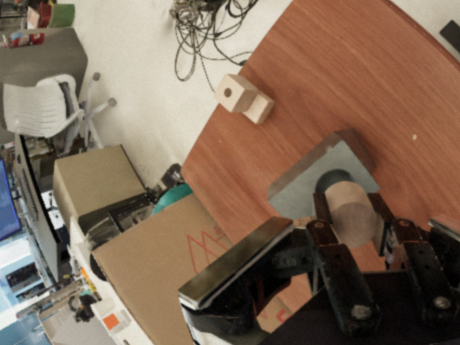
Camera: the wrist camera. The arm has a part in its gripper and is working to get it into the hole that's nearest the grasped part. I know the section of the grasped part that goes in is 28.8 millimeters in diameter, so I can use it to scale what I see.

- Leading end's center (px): (344, 202)
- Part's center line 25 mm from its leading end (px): (351, 221)
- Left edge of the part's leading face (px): (321, 202)
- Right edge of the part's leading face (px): (366, 202)
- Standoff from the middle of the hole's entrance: 2.37 cm
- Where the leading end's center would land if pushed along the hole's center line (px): (336, 189)

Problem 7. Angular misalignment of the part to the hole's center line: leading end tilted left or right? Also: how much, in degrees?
Right, 4°

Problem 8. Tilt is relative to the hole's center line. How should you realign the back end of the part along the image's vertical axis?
Tilt it up

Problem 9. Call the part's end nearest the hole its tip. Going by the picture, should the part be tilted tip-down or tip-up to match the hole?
tip-down
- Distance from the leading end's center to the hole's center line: 0.04 cm
